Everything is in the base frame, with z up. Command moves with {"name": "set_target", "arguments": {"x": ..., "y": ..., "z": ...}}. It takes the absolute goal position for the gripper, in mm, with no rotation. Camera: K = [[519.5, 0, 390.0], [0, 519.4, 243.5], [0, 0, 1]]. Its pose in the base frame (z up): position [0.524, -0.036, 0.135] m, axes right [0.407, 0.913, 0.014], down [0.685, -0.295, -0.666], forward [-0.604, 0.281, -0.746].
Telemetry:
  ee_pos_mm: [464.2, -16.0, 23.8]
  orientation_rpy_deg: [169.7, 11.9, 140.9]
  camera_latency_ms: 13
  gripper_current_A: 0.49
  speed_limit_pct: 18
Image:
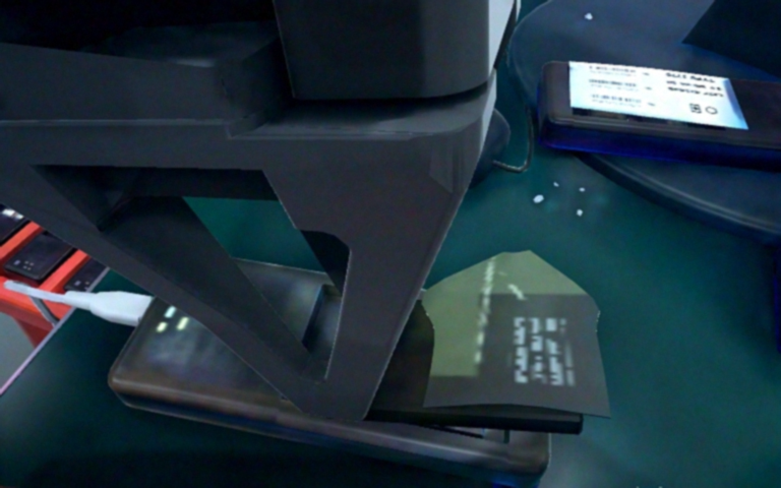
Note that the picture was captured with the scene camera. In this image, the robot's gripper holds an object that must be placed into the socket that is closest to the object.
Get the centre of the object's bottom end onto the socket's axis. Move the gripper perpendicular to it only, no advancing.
{"name": "set_target", "arguments": {"x": 451.0, "y": -21.4, "z": 23.8}}

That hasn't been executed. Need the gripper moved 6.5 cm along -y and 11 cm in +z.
{"name": "set_target", "arguments": {"x": 464.2, "y": -81.0, "z": 133.8}}
